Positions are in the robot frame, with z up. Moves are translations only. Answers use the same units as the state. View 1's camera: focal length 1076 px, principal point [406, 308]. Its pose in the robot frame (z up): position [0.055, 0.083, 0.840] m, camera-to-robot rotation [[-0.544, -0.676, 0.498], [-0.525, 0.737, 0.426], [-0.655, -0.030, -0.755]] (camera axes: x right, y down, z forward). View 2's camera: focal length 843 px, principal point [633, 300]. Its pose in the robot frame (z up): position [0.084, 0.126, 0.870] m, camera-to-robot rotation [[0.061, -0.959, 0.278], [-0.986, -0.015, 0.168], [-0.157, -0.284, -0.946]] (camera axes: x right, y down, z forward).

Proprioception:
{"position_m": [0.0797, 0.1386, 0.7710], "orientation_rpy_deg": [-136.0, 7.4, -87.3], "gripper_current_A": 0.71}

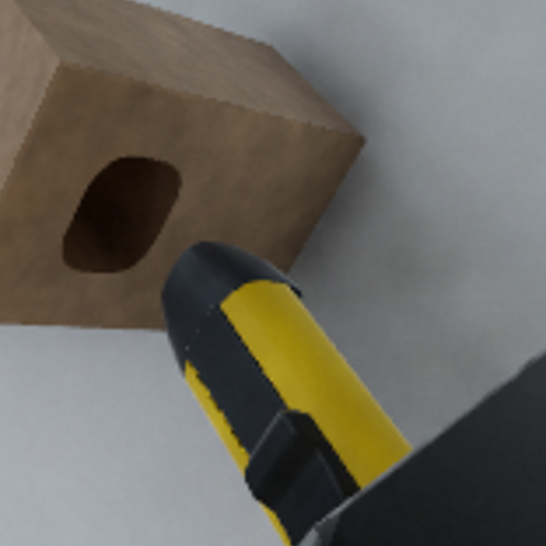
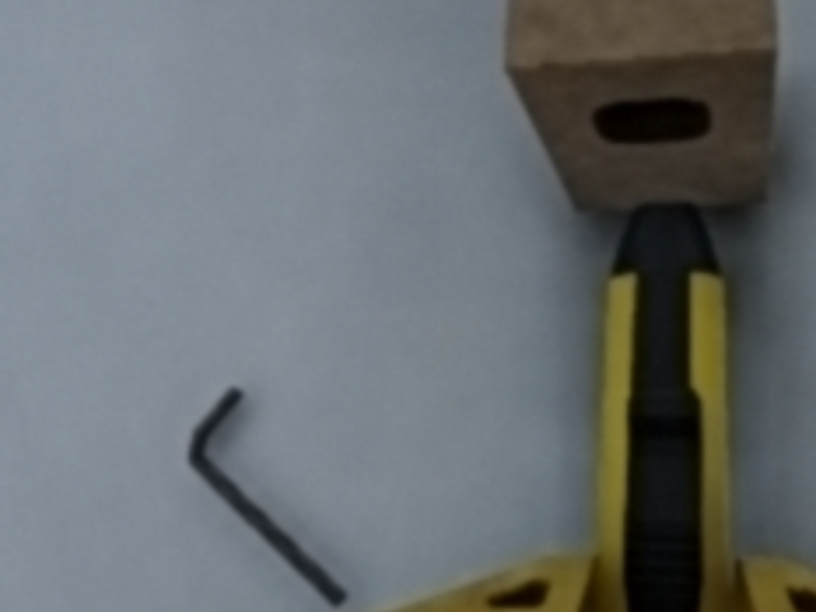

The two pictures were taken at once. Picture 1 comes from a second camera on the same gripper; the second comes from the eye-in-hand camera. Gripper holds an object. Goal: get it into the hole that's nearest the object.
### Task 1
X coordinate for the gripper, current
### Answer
0.0797 m
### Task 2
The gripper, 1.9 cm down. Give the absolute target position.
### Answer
[0.0797, 0.1386, 0.7520]
